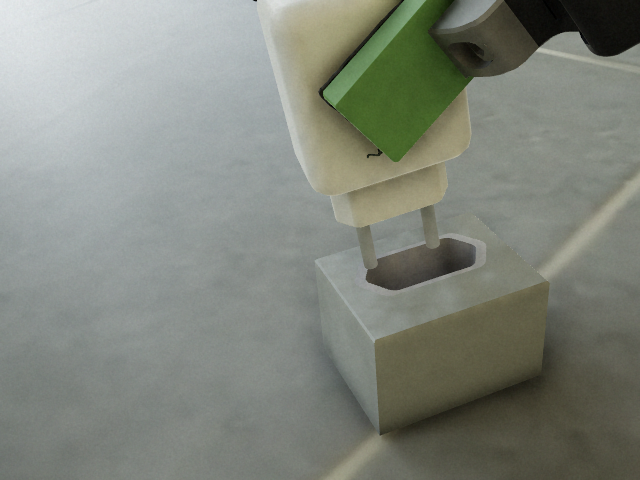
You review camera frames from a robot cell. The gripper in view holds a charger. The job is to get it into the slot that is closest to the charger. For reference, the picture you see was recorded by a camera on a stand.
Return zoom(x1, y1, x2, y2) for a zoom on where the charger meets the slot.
zoom(250, 0, 640, 390)
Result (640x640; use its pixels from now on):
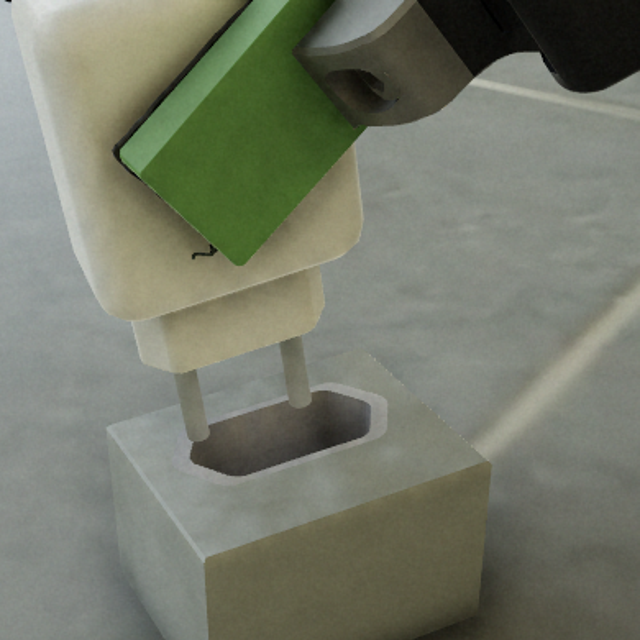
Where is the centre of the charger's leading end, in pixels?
(249, 417)
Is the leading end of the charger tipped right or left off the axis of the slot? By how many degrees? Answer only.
right, 7°
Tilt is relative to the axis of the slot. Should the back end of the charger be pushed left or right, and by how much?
Right, 7°
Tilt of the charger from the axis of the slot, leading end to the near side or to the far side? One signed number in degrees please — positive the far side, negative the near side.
3
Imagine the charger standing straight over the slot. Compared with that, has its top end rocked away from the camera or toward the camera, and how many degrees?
Toward the camera, 3 degrees.
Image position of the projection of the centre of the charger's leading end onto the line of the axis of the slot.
(281, 418)
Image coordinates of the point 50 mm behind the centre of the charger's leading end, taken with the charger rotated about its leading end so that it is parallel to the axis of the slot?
(240, 143)
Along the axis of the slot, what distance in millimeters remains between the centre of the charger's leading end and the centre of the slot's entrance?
2.8 mm
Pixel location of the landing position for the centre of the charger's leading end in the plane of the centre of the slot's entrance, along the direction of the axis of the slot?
(249, 431)
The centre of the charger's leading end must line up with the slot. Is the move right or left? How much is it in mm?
right, 5.4 mm
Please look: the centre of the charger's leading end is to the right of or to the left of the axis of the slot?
left
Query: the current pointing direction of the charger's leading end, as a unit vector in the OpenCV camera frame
[0.21, 0.79, 0.58]
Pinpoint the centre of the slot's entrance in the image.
(281, 431)
